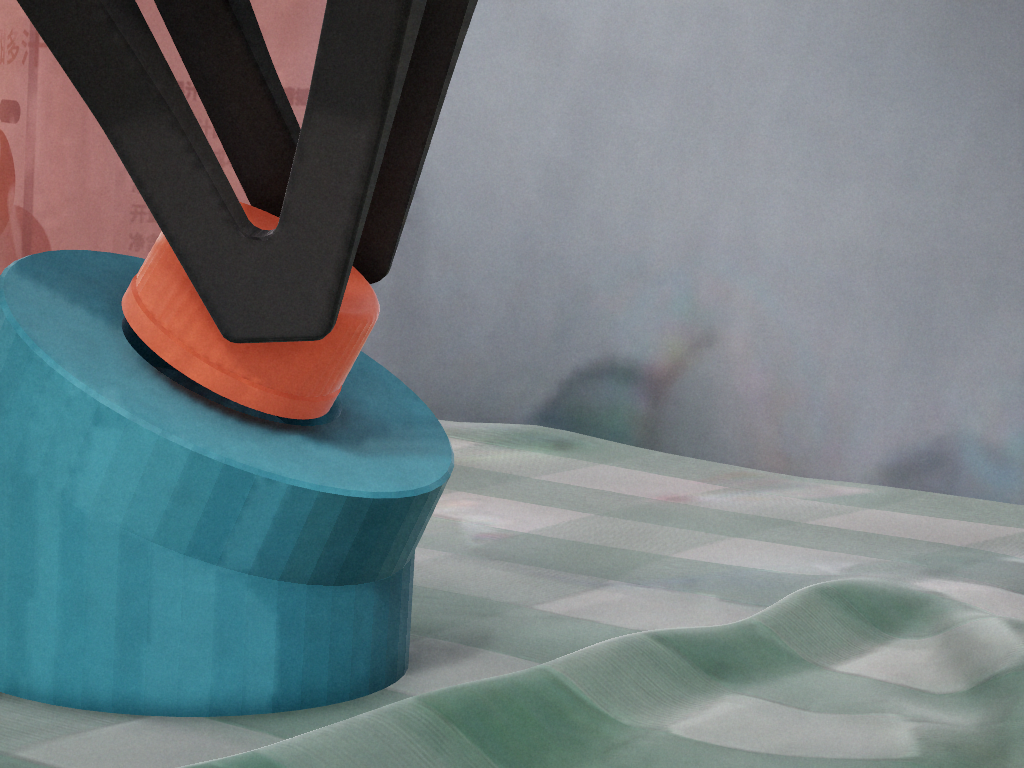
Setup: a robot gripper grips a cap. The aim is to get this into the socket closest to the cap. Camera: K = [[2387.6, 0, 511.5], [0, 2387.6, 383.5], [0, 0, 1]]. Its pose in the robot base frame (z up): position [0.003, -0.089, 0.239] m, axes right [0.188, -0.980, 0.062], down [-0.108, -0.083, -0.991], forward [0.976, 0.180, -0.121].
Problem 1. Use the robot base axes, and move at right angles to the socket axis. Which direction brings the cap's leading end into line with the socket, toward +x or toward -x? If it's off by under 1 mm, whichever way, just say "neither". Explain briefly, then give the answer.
Move to the right ≈ 1.4 mm, along [0.24, -0.91, -0.35]
Move further from the camera ≈ 5.9 mm, along [0.96, 0.18, 0.20]
x: 1.4 × 0.24 + 5.9 × 0.96 = 6.0 mm
Final answer: +x
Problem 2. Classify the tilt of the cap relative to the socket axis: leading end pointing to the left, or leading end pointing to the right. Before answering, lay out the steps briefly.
Leading end at [228, 351]
10 mm back along its center line: [260, 292]
If it were straight, that would be at [255, 289]
The difference has a component of 6.4 px to the right
At about 7.19 px/mm, that's 6.4 / 7.19 = 0.9 mm
Its rear end leans asin(0.9 / 10) = 5° that way, so its leading end points to the left
Final answer: Left
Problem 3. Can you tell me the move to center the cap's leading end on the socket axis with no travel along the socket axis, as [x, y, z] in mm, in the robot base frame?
[6.0, -0.2, 0.7]
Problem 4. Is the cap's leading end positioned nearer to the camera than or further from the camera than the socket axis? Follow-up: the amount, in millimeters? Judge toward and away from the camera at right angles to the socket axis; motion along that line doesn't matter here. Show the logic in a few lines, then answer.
Leading end at [228, 351], socket at [233, 364]
Gap along the axis ≈ 3.7 mm
Pushed straight in, it lands at [218, 373]
Its miss has a component of 13.9 px nearer to the camera
Scale that way ≈ 2.37 px/mm
Offset = 13.9 / 2.37 = 5.9 mm
Final answer: Nearer, 5.9 mm
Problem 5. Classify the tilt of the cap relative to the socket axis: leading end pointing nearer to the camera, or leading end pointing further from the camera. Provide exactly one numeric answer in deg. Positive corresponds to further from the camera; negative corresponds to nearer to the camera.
+1
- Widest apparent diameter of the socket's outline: 236 px
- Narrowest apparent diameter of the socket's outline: 79 px
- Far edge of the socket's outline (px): [248, 330]
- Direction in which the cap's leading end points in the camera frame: [-0.49, 0.82, 0.30]
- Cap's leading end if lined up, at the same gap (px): [242, 342]
